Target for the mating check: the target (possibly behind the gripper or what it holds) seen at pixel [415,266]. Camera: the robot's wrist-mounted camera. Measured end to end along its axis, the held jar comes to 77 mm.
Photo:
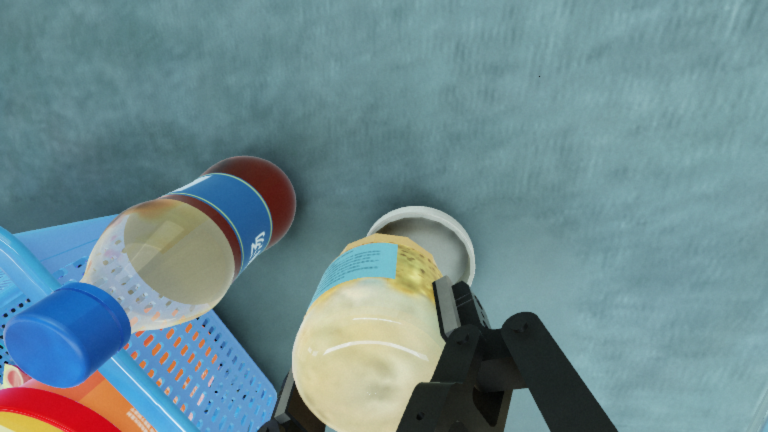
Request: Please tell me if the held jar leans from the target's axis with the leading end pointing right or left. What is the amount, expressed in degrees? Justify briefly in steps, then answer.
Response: Leading end at (385, 286)
50 mm back along its center line: (378, 343)
If it were straight, that would be at (367, 348)
The difference has a component of 9.3 px right
At about 2.32 px/mm, that's 9.3 / 2.32 = 4.0 mm
Its tail end leans asin(4.0 / 50) = 5° that way, so its leading end points left
=> 5° left
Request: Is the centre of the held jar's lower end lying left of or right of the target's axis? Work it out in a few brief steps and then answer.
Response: Leading end at (385, 286), target at (415, 266)
Gap along the axis ≈ 26.8 mm
Pushed straight in, it lands at (392, 263)
Its miss has a component of 24.0 px left
Scale that way ≈ 1.65 px/mm
Offset = 24.0 / 1.65 = 14.5 mm
=> left
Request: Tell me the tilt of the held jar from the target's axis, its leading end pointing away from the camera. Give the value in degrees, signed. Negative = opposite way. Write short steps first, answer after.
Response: If it were straight, the held jar would be seen about 33° from end-on
It's seen about 29° from end-on
Its tail end leans 33 - 29 = 4° closer to the camera, so its leading end points farther from the camera
=> 4
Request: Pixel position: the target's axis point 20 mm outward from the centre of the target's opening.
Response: (413, 283)
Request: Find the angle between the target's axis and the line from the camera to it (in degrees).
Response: 30
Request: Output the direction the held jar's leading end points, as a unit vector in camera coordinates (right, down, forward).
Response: [0.06, -0.32, 0.95]
